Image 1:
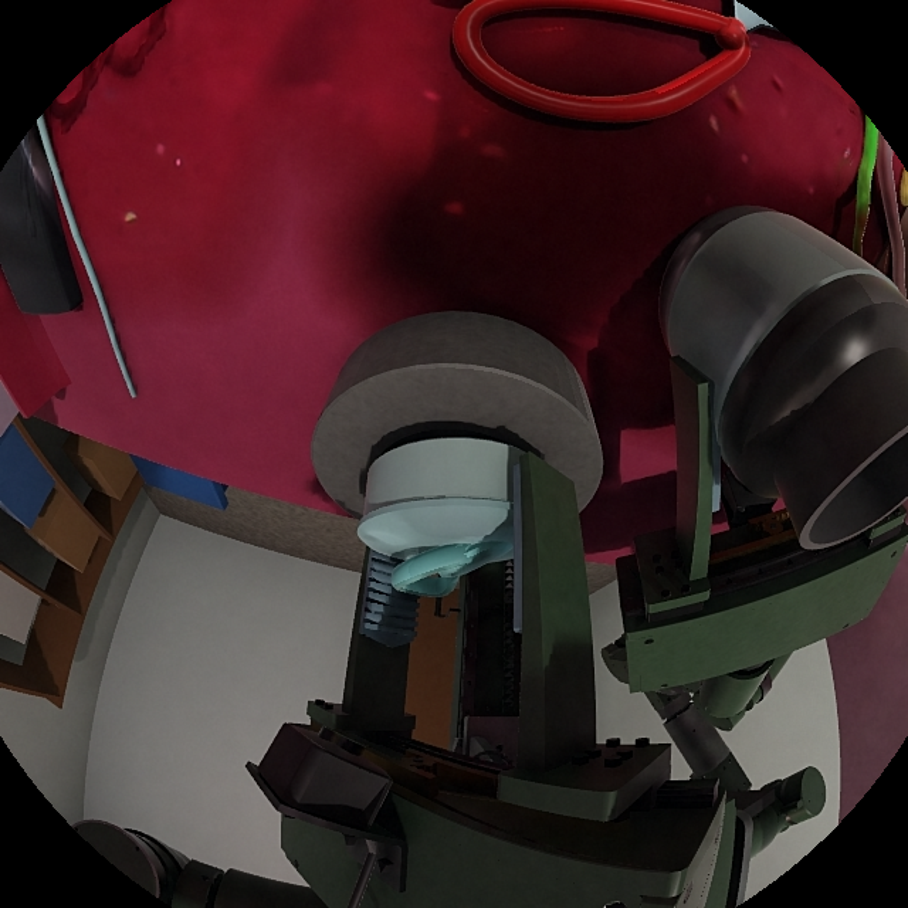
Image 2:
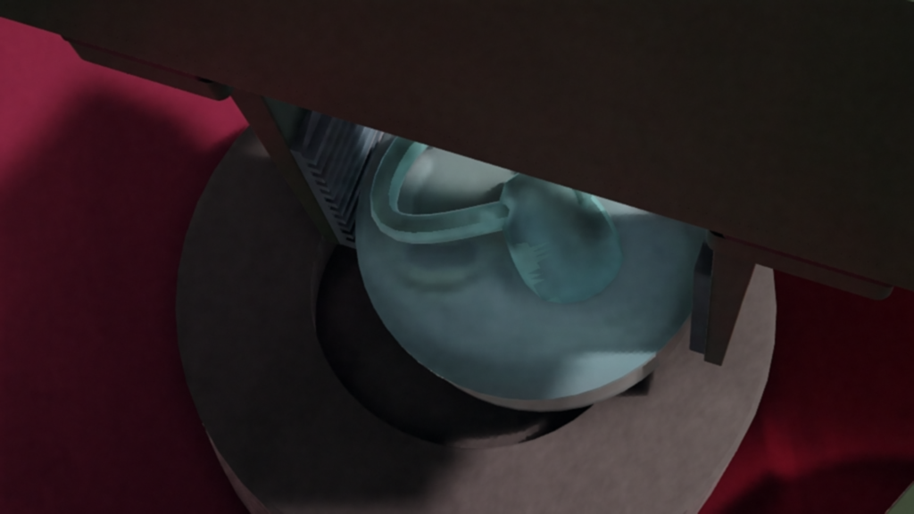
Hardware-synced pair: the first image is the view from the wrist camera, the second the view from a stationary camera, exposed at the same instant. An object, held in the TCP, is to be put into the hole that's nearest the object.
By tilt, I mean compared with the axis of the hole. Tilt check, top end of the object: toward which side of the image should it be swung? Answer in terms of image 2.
Right

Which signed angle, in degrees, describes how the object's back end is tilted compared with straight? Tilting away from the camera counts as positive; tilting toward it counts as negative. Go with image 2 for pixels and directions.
-9°

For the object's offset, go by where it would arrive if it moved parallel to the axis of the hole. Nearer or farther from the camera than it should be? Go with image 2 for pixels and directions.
farther

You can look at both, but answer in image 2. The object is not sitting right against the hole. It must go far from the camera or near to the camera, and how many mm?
Near to the camera, by 6 mm.

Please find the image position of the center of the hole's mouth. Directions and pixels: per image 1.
(454, 486)

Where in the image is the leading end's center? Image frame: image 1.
(456, 481)

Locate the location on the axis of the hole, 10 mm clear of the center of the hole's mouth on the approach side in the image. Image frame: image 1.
(453, 507)

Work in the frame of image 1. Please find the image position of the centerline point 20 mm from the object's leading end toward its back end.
(456, 534)

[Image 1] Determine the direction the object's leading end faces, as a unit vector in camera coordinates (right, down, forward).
[0.00, -0.87, 0.48]

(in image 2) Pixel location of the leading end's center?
(545, 251)

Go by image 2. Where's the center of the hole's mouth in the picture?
(476, 288)

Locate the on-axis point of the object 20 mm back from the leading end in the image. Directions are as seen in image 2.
(534, 223)

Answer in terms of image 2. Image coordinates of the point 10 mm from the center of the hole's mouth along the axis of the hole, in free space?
(477, 268)

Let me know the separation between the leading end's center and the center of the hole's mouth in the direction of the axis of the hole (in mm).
8

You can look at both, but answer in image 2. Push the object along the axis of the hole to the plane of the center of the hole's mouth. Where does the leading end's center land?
(542, 267)

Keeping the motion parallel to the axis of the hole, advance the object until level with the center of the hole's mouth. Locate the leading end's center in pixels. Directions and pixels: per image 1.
(457, 464)
